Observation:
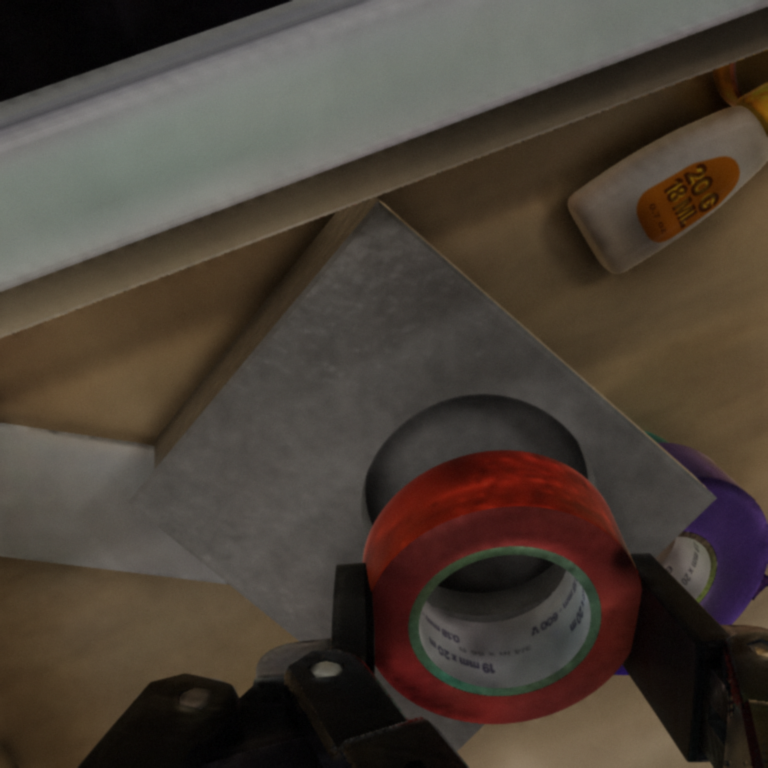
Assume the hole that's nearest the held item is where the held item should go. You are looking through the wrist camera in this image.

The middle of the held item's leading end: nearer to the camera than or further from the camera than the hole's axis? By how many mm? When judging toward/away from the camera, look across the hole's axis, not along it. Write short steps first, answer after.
Leading end at (490, 560), hole at (478, 508)
Gap along the axis ≈ 18.0 mm
Pushed straight in, it lands at (484, 527)
Its miss has a component of 20.4 px further from the camera
Scale that way ≈ 4.15 px/mm
Offset = 20.4 / 4.15 = 4.9 mm
Answer: further, 4.9 mm
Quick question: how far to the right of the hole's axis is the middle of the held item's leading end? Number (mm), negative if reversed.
0.7
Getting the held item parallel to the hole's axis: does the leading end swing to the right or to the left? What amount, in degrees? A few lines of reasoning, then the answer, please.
Leading end at (490, 560)
10 mm back along its center line: (498, 591)
If it were straight, that would be at (493, 581)
The difference has a component of 3.3 px to the right
At about 5.14 px/mm, that's 3.3 / 5.14 = 0.6 mm
Its tail end leans asin(0.6 / 10) = 3° that way, so its leading end points to the left
Answer: right, 3°
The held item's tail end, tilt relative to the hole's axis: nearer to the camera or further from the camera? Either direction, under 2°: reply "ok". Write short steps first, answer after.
Leading end at (490, 560)
10 mm back along its center line: (498, 591)
If it were straight, that would be at (493, 581)
The difference has a component of 10.9 px further from the camera
At about 4.77 px/mm, that's 10.9 / 4.77 = 2.3 mm
Its tail end leans asin(2.3 / 10) = 13° that way, so its leading end points nearer to the camera
Answer: further
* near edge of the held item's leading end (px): (474, 449)
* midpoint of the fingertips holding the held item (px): (488, 594)
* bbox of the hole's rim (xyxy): [361, 394, 597, 615]
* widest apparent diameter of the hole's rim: 237 px
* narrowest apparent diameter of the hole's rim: 220 px
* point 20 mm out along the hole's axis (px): (483, 542)
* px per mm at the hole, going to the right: 4.4
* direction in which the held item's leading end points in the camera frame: [-0.04, -0.40, 0.91]
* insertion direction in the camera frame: [0.06, -0.20, 0.98]
